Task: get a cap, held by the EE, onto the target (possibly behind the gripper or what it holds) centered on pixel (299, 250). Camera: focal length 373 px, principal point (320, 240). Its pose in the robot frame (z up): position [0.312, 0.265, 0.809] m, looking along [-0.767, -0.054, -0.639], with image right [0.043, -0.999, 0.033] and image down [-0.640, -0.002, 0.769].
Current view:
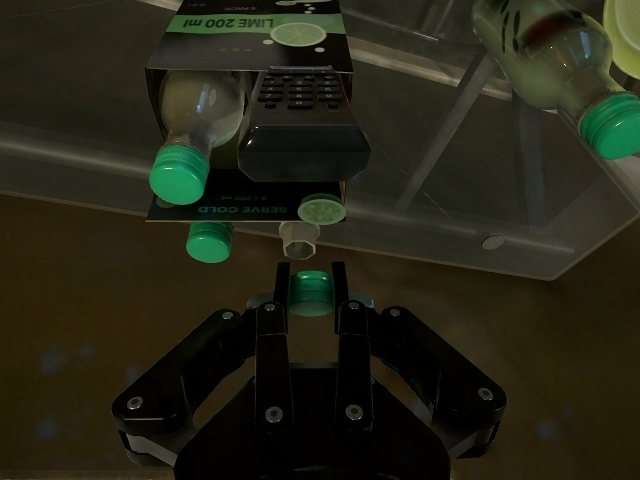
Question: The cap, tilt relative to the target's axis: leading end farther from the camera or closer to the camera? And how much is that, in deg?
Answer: 8° closer
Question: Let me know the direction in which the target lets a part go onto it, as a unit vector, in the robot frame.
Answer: [0.00, 0.00, -1.00]
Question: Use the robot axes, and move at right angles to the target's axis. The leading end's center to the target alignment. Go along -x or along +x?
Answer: -x
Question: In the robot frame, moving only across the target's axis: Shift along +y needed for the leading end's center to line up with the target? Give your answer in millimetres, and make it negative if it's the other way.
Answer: 6.4
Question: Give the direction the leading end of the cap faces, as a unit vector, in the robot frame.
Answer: [0.14, 0.00, -0.99]
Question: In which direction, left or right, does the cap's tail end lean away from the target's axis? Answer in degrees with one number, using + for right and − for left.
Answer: 0
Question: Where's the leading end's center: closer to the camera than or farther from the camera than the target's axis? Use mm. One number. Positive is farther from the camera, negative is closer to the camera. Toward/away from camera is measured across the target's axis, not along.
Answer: -3.8
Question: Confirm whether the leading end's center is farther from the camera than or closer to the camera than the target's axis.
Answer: Closer
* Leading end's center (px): (310, 280)
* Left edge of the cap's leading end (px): (287, 280)
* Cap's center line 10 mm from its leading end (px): (311, 297)
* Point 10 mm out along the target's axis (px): (299, 263)
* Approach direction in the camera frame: [-0.03, -0.77, 0.64]
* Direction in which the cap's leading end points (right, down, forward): [-0.02, -0.85, 0.52]
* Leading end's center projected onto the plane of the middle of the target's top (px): (310, 246)
